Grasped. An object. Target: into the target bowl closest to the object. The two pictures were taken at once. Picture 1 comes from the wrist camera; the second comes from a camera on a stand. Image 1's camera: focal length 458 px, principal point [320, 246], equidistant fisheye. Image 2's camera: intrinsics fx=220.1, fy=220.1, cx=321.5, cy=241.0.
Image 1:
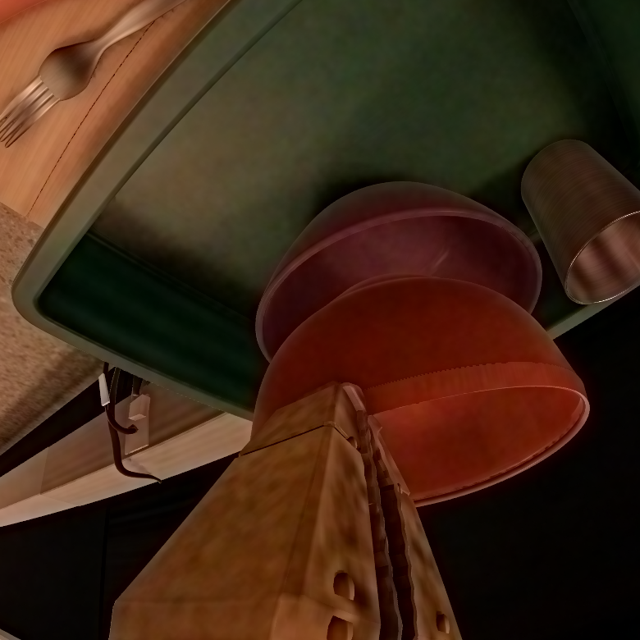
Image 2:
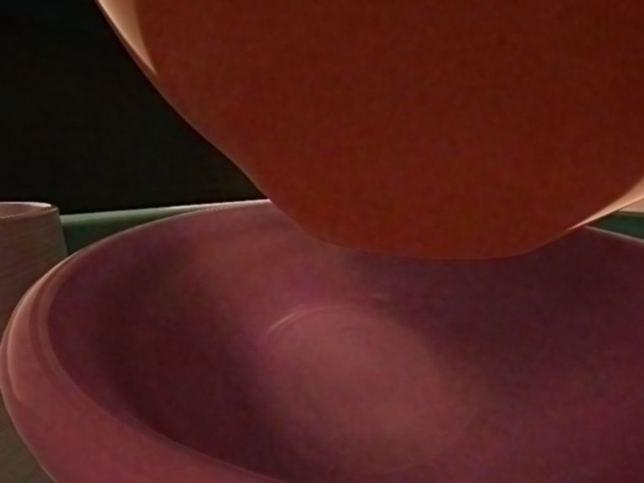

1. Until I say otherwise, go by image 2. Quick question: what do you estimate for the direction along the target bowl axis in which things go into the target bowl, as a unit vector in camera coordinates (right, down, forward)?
[0.00, 0.96, 0.29]
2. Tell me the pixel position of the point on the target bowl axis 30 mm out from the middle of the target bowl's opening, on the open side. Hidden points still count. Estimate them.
[362, 133]
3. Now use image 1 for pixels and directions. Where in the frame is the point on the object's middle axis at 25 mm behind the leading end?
[399, 356]
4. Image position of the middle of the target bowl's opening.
[405, 326]
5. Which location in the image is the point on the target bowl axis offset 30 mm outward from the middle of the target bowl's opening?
[417, 374]
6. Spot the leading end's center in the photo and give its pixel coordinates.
[389, 314]
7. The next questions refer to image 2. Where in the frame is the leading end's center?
[399, 223]
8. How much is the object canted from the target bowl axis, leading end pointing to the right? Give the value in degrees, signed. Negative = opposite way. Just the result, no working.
0
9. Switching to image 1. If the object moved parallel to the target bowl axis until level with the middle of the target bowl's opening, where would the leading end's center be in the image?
[388, 311]
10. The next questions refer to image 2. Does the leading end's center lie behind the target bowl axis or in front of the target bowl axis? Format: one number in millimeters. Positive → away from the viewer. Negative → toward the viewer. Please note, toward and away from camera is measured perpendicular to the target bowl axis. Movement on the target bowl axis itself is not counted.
-11.2
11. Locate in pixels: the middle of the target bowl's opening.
[358, 221]
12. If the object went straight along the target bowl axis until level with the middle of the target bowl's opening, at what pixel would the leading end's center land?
[398, 230]
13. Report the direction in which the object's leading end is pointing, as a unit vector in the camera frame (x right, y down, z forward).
[0.00, 0.96, 0.28]
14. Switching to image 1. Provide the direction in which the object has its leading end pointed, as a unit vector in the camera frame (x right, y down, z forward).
[-0.10, -0.69, 0.72]
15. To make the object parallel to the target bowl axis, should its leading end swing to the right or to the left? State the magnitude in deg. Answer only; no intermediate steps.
0°
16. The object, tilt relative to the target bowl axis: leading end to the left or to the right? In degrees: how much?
0°
